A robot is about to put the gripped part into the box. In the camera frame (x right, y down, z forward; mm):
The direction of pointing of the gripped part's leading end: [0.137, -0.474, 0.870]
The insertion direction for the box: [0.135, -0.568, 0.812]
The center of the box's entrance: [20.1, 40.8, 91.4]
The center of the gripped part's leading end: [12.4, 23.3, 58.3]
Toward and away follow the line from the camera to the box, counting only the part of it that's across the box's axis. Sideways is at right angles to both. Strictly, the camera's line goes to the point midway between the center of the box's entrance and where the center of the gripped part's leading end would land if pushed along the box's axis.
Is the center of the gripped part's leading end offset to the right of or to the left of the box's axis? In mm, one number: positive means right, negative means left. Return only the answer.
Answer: -0.4
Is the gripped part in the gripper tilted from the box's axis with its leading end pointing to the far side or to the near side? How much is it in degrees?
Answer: 6° to the far side
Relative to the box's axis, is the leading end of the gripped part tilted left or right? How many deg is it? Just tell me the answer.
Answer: 1° left
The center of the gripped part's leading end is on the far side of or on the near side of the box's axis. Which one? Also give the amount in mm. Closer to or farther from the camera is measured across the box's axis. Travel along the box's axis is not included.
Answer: 33.8 mm to the near side
